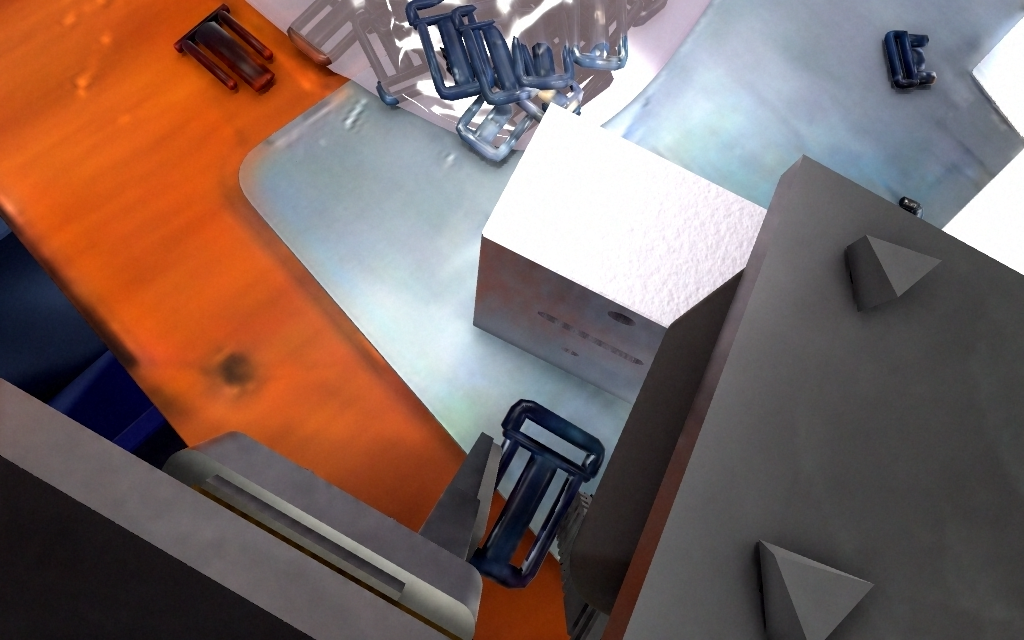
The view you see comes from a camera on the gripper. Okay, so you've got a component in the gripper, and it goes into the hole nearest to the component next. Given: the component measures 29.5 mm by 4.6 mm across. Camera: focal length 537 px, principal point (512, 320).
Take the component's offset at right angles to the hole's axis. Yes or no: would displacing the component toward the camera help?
Yes
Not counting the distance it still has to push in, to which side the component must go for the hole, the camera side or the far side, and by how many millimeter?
To the camera side, 4.1 mm.
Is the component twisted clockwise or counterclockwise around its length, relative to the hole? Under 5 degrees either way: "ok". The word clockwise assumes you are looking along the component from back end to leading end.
Clockwise
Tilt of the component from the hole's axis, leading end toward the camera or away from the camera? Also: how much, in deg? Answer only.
0 degrees
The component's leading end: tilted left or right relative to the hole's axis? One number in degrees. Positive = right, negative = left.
3
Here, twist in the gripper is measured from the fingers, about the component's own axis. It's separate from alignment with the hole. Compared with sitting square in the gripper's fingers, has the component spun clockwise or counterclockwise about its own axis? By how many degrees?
Clockwise, 12 degrees
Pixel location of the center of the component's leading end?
(565, 419)
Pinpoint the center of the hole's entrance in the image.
(590, 338)
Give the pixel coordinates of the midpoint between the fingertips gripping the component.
(530, 487)
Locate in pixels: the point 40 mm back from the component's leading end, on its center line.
(491, 561)
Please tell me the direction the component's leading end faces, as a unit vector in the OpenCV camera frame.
[0.49, -0.85, 0.19]
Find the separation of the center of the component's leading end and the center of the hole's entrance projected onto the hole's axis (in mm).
22.0 mm
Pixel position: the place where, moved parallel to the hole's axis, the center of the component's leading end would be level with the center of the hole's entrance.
(599, 346)
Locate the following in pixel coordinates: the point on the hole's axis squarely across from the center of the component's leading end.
(555, 413)
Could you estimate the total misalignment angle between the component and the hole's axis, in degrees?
3 degrees
